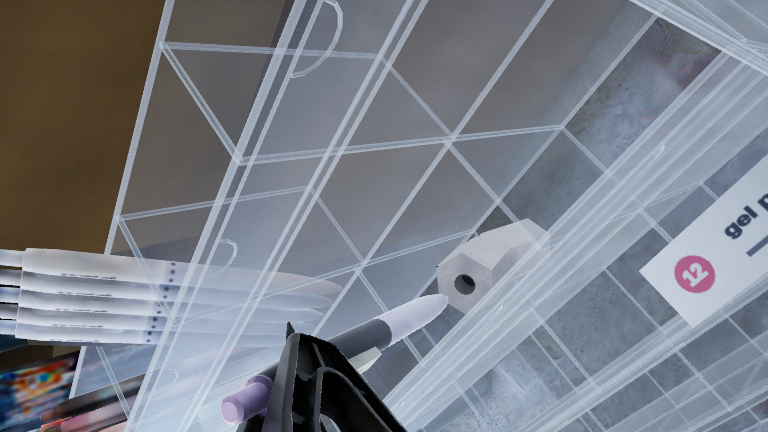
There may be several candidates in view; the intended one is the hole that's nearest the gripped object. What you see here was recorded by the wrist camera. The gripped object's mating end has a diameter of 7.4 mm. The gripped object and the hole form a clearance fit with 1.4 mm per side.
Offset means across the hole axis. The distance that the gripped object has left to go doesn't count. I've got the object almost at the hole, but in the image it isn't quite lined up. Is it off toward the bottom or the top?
bottom
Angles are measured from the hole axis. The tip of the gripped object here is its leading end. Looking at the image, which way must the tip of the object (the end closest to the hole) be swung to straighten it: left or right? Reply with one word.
right
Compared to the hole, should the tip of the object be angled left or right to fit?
Right.
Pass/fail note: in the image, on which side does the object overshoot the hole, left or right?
Left
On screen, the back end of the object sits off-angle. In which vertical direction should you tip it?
Down
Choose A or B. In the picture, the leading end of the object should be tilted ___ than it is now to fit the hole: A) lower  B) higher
B
